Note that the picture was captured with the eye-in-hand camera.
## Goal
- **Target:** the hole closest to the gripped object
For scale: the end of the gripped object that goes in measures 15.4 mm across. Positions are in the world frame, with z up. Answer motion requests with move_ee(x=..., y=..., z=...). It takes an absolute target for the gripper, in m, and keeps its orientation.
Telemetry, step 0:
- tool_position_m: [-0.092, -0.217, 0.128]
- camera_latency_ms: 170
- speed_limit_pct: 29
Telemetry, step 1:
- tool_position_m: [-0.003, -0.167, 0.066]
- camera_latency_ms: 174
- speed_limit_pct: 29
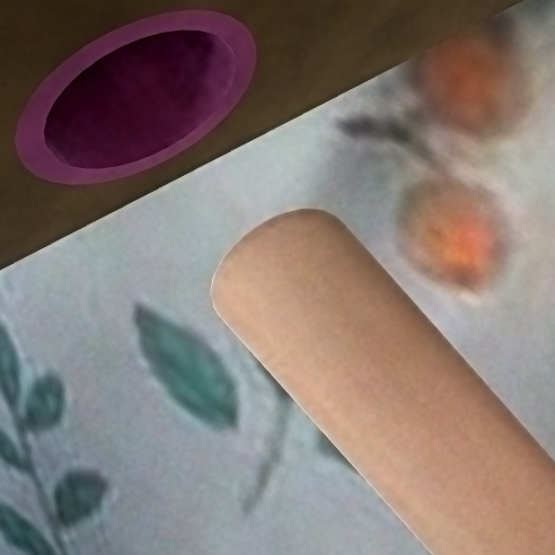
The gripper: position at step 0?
[-0.092, -0.217, 0.128]
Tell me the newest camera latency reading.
174 ms
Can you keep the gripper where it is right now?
move_ee(x=-0.003, y=-0.167, z=0.066)
